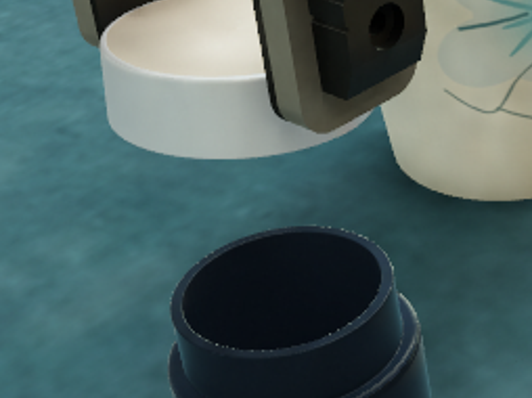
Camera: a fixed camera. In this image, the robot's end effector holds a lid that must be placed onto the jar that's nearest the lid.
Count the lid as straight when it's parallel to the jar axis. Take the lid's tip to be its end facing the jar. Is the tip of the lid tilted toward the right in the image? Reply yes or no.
no
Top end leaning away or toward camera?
away
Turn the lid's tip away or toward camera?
away
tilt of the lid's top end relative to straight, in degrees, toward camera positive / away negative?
-6°
